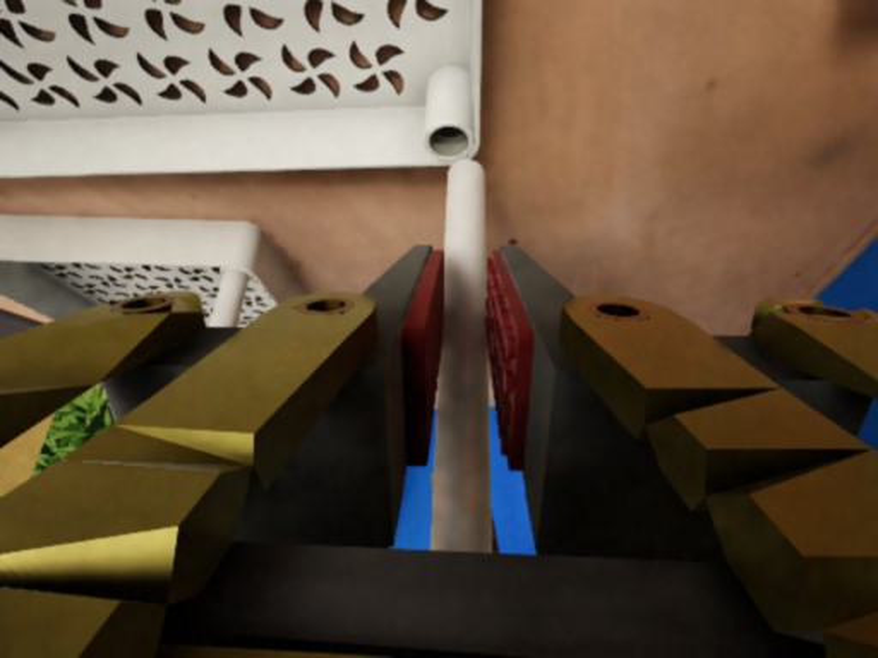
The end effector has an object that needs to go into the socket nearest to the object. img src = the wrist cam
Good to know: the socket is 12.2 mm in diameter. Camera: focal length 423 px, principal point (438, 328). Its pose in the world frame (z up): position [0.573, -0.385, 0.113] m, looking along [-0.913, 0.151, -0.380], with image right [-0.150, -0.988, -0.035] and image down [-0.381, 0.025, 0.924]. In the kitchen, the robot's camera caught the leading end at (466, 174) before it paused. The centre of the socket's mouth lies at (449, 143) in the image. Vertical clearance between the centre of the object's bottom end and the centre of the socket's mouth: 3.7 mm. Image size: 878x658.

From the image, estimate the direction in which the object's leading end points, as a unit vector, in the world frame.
[-0.16, 0.02, -0.99]
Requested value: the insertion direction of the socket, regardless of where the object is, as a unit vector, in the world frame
[0.00, 0.00, -1.00]
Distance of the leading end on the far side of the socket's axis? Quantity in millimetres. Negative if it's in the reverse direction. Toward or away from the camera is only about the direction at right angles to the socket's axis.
10
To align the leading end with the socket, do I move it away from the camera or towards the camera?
Towards
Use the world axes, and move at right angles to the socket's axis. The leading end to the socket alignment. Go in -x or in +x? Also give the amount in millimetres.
+x, 10 mm
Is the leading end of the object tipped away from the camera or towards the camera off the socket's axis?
Away
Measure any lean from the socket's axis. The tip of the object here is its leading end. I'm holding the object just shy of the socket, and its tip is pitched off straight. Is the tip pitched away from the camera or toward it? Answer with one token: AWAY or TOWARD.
AWAY
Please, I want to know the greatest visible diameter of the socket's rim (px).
39 px
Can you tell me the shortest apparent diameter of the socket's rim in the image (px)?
30 px
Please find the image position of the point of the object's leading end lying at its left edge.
(447, 174)
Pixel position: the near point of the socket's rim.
(448, 127)
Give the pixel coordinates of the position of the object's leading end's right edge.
(484, 174)
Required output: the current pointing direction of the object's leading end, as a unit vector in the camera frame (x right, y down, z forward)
[0.04, -0.85, 0.52]
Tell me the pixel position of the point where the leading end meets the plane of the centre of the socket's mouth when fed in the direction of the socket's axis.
(466, 165)
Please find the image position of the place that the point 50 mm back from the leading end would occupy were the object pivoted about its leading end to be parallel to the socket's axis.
(464, 309)
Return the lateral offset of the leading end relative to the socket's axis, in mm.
11 mm
